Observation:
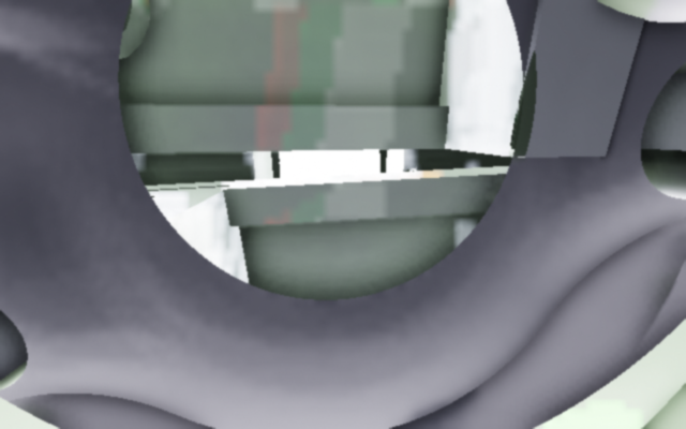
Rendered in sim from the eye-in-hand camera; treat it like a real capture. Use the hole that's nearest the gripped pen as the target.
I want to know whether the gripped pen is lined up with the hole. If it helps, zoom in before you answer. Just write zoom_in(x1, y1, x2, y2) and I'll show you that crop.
zoom_in(270, 110, 380, 220)
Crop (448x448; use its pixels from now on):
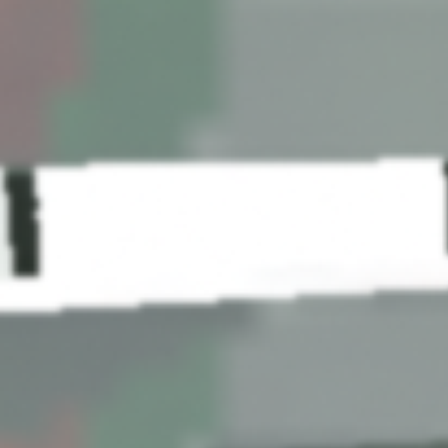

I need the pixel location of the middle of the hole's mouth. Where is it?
[301, 165]

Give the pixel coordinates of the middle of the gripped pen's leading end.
[232, 167]

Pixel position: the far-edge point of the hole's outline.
[302, 197]

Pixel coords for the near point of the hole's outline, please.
[300, 132]

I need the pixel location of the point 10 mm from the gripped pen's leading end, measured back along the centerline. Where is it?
[235, 231]

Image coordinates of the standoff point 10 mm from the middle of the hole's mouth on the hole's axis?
[306, 219]

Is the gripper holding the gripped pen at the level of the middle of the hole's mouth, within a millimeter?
No

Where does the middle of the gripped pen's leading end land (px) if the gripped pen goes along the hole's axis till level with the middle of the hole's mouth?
[231, 145]

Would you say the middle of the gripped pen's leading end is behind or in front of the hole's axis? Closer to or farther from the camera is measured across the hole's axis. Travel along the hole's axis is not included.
In front

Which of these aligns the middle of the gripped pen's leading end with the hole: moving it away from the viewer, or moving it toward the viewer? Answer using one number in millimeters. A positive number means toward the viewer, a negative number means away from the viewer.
-4.4

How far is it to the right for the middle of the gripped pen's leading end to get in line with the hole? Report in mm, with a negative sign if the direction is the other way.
+9.2

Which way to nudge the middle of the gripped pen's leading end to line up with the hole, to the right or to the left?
Right

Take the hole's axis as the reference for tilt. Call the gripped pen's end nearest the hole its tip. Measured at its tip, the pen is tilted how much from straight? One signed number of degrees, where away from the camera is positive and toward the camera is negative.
-9°

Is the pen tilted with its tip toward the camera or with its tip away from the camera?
It's tilted 9° with its tip toward the camera.

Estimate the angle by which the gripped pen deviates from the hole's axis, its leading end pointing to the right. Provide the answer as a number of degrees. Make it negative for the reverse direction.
0

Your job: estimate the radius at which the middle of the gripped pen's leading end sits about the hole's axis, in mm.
10.2 mm
